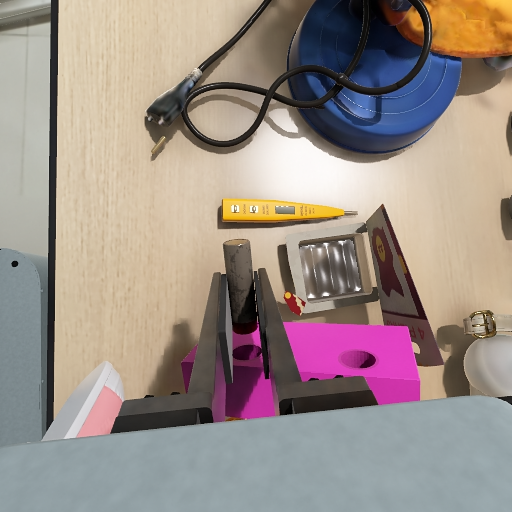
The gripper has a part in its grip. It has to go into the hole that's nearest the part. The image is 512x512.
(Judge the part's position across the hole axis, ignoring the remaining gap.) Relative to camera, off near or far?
Near
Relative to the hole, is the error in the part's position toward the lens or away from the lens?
Toward the lens
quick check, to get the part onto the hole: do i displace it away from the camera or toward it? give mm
away from the camera, 2.0 mm
